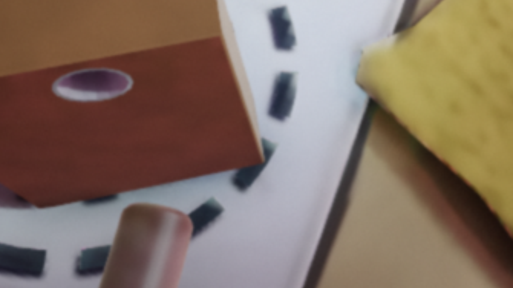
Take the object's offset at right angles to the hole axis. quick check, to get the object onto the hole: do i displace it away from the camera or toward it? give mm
away from the camera, 7 mm

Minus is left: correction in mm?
-8 mm

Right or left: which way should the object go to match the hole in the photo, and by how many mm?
Left, 8 mm

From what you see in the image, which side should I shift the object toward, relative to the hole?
The left

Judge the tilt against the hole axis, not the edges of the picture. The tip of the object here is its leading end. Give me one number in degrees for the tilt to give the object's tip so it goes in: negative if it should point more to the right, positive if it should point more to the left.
+21.0°

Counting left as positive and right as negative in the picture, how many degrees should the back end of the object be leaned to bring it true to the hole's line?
-21.0°

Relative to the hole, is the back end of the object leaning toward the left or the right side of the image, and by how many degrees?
Toward the left side, 21.0 degrees
